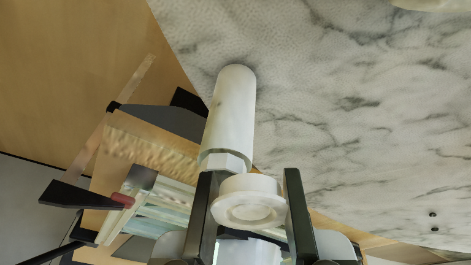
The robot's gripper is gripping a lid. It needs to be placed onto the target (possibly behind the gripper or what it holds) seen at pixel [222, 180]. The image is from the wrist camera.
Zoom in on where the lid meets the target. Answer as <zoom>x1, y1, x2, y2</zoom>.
<zoom>150, 105, 310, 265</zoom>
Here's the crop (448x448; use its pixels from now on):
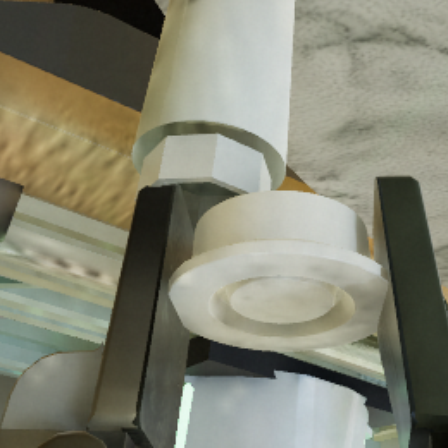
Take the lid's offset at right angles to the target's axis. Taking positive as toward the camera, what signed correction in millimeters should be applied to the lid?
-1.2 mm
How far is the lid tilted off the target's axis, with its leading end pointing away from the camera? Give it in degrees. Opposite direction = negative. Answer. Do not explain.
3.3
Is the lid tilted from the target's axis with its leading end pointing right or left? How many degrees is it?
left, 3.2°
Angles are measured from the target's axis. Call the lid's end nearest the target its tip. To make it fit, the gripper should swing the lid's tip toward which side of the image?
Right
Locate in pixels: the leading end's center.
(280, 237)
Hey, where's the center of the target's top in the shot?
(201, 211)
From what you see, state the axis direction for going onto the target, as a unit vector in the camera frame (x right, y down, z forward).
[0.09, -0.75, 0.65]
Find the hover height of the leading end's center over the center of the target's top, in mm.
3.8 mm
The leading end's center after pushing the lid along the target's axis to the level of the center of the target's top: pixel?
(281, 216)
